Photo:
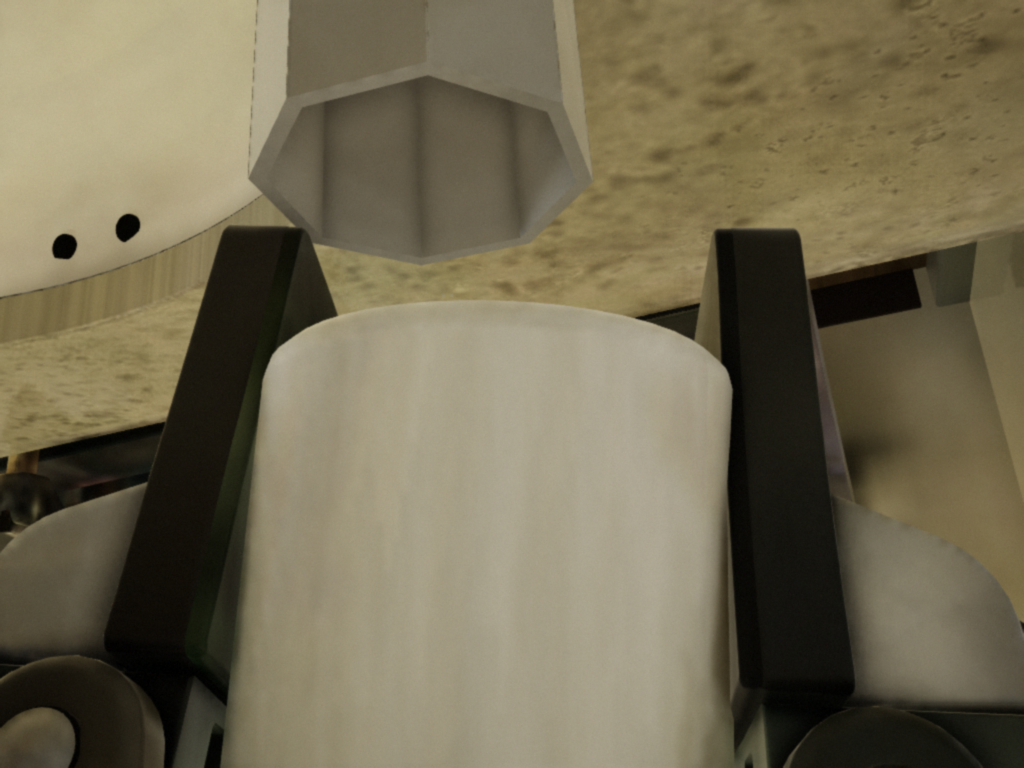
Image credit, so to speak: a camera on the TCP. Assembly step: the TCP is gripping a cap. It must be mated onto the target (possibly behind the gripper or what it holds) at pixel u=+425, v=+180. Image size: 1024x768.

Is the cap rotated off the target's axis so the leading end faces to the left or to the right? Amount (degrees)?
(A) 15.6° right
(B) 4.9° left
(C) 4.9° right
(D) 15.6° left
C
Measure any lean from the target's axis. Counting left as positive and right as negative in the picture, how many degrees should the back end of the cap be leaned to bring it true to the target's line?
-4.9°
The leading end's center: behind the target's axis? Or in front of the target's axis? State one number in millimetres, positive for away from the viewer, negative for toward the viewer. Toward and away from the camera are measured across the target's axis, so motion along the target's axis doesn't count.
-2
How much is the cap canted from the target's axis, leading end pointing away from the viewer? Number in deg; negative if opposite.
-6.2
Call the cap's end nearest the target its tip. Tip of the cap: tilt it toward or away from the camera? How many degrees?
Away, 6.2°
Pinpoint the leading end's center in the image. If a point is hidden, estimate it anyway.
[500, 370]
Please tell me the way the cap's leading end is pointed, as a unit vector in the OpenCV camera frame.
[0.03, -0.96, 0.28]
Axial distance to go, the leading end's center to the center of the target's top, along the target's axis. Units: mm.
20 mm
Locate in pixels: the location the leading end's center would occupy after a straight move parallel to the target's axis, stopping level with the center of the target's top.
[488, 161]
